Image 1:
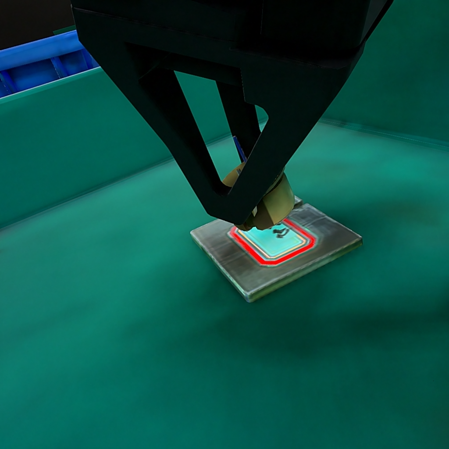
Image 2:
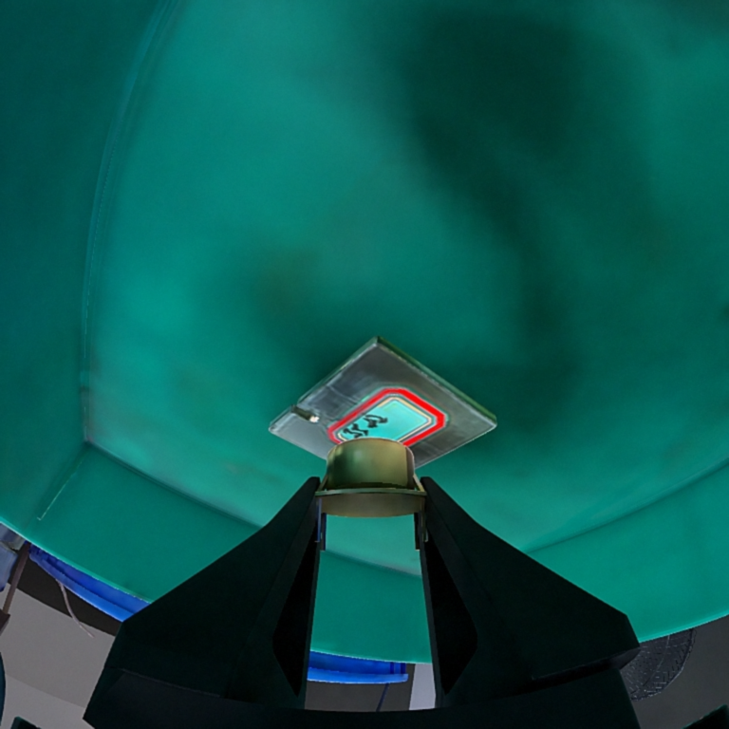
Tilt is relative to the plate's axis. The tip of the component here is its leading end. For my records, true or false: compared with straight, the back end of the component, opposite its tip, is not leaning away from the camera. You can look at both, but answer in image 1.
True
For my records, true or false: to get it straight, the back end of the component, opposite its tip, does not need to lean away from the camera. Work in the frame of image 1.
False
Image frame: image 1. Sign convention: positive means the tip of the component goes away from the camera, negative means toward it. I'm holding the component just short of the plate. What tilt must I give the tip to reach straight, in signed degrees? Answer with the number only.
-1.9
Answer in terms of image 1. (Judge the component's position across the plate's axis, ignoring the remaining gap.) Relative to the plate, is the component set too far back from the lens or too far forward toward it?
Too far back from the lens, 1 mm.
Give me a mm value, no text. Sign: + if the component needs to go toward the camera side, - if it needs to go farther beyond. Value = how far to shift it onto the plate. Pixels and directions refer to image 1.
1
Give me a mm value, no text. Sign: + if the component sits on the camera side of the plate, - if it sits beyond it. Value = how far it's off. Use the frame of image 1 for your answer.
-1
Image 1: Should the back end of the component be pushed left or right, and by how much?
Right, 10.4°
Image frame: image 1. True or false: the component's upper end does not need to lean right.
false
